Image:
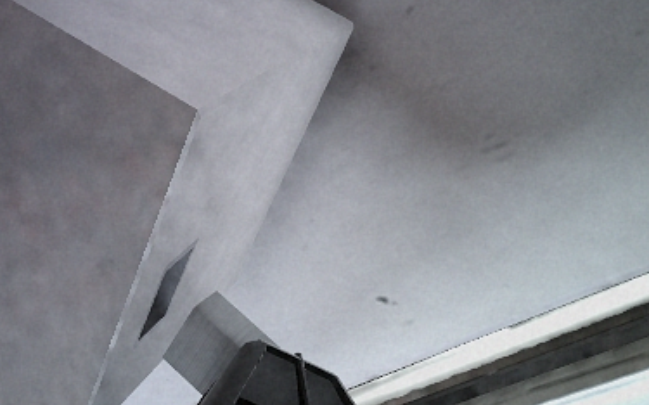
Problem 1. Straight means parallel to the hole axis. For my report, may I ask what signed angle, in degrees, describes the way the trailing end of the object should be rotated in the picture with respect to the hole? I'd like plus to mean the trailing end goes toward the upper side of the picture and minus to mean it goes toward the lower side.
+9.5°
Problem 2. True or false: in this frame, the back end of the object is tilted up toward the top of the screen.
False
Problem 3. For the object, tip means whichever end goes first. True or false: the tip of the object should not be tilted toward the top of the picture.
True
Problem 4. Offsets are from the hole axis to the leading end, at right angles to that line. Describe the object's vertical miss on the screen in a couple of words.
Too far down
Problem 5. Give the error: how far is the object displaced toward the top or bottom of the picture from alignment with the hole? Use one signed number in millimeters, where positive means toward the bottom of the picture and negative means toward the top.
+1.9 mm
